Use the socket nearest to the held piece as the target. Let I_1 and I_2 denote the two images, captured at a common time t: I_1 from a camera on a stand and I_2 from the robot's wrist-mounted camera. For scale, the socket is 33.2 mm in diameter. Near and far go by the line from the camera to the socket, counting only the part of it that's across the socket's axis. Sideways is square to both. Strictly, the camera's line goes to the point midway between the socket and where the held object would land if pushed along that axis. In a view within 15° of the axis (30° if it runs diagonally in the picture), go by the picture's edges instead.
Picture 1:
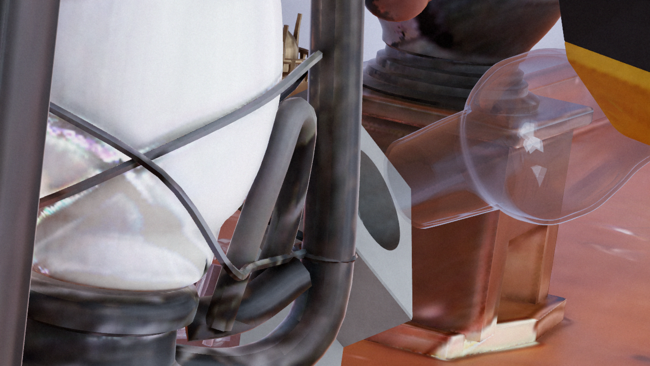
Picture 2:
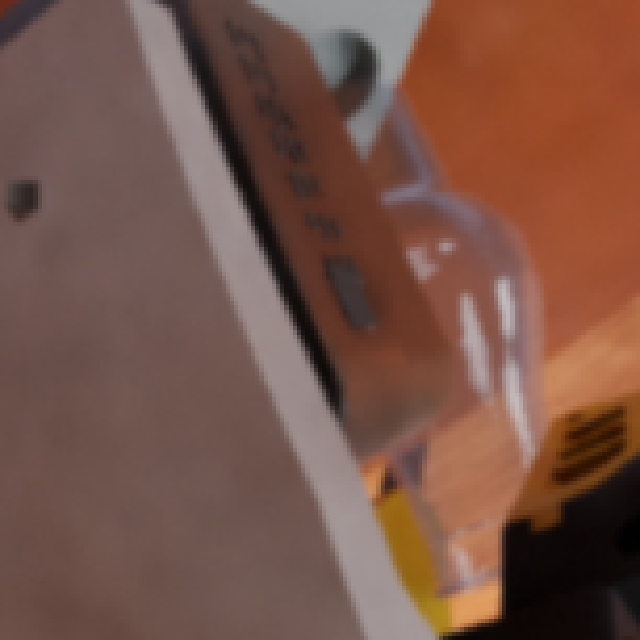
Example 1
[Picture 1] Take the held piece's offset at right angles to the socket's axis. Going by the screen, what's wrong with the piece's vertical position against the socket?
It's low

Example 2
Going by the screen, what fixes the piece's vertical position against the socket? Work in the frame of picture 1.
Bring it higher

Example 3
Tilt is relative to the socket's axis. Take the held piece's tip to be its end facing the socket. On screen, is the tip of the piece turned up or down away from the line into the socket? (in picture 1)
up

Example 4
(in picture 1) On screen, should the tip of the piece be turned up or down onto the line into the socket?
down

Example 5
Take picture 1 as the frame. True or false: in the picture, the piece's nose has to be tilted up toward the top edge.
False

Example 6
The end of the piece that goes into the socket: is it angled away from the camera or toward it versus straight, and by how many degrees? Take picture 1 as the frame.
Away from the camera, 15°

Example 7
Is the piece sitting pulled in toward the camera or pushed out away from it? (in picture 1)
Pushed out away from the camera, 2.1 mm.
